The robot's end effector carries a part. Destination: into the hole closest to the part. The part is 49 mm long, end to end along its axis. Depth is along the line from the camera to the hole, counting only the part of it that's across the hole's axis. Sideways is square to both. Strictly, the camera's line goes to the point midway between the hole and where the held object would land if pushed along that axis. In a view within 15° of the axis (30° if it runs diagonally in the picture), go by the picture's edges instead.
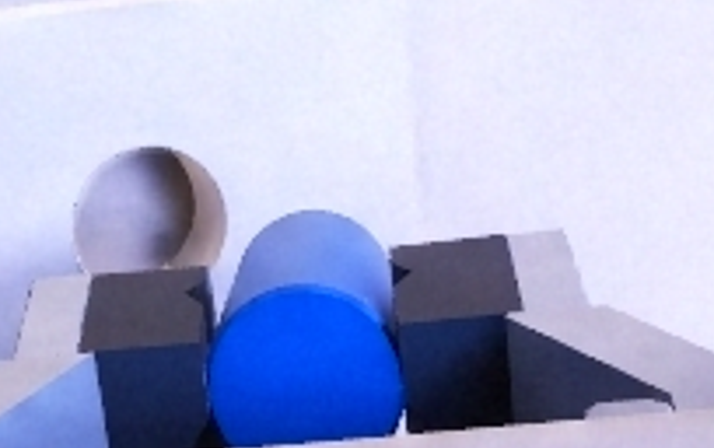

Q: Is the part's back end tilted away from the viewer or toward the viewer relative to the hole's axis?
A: Toward
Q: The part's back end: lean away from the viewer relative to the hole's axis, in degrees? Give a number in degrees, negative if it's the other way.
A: -17
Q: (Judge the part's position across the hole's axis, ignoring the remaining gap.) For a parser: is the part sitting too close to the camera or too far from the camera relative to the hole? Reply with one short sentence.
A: It is too far from the camera.
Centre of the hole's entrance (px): (150, 225)
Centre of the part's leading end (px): (314, 287)
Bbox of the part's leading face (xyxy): [236, 209, 393, 364]
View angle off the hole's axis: 16 deg
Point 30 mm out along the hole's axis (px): (222, 272)
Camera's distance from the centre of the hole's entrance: 23.3 cm
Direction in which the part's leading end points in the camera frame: [0.07, -0.10, 0.99]
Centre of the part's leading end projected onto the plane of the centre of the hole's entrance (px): (246, 247)
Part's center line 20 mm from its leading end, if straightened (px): (382, 326)
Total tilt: 19 deg
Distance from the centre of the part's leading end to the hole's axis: 11.3 mm
